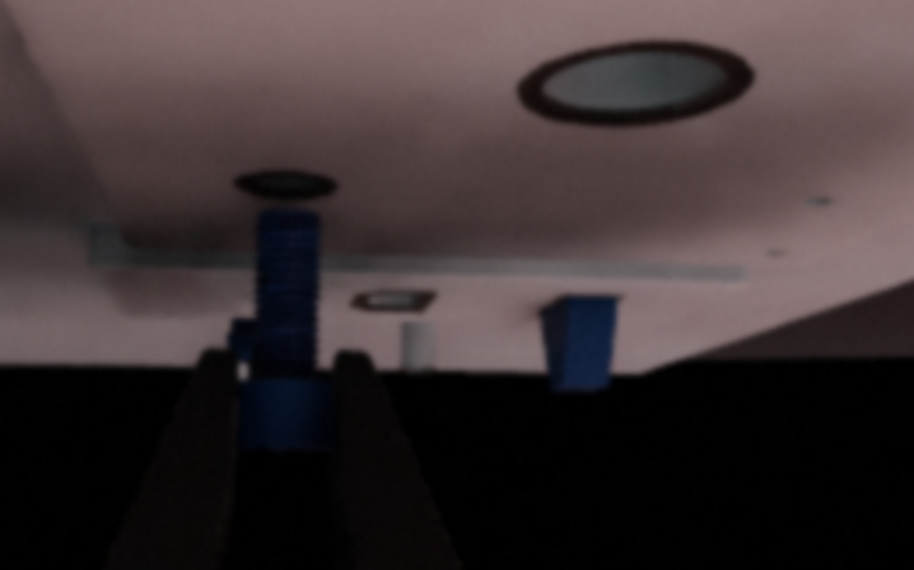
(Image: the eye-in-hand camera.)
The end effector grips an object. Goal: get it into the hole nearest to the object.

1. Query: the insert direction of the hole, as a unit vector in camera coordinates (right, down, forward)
[0.01, -0.99, 0.15]
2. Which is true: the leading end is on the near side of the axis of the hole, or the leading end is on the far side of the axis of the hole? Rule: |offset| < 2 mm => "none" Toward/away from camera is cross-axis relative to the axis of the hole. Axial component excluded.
Near side
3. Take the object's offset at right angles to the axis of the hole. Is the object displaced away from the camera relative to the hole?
No
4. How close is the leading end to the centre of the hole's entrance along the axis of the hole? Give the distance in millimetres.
4.7 mm
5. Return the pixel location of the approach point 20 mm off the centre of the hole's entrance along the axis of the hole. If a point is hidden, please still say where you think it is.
(283, 344)
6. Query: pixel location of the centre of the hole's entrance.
(286, 185)
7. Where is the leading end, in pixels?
(289, 216)
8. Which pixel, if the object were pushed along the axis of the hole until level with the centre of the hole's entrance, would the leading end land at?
(289, 178)
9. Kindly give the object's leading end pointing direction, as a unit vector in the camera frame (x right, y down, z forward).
[0.01, -0.99, 0.12]
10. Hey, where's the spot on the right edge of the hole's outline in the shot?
(322, 186)
